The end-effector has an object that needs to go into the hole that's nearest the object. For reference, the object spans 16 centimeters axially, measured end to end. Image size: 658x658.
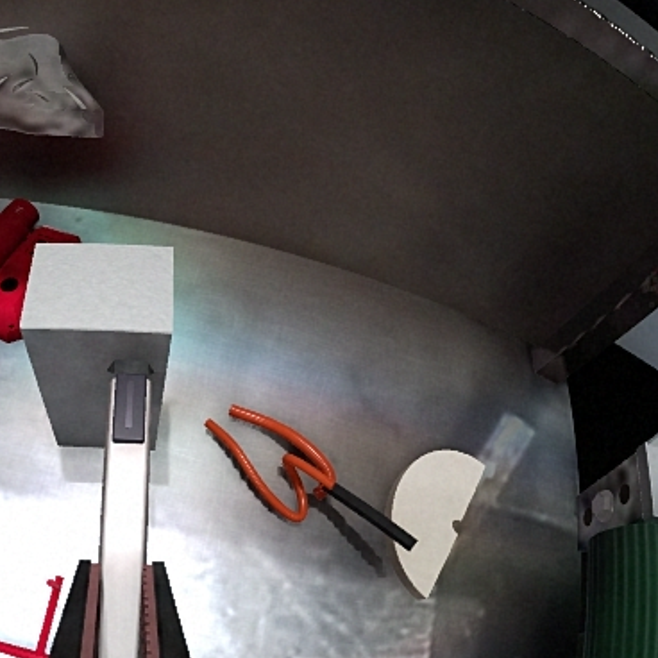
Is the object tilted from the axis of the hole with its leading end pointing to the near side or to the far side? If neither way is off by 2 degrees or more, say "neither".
neither
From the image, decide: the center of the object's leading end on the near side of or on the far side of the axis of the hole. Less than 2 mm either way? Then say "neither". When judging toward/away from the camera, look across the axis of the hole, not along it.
Near side
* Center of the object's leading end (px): [130, 378]
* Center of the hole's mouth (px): [130, 367]
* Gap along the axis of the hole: 7.0 mm
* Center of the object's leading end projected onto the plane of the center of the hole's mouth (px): [131, 362]
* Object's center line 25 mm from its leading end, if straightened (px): [127, 437]
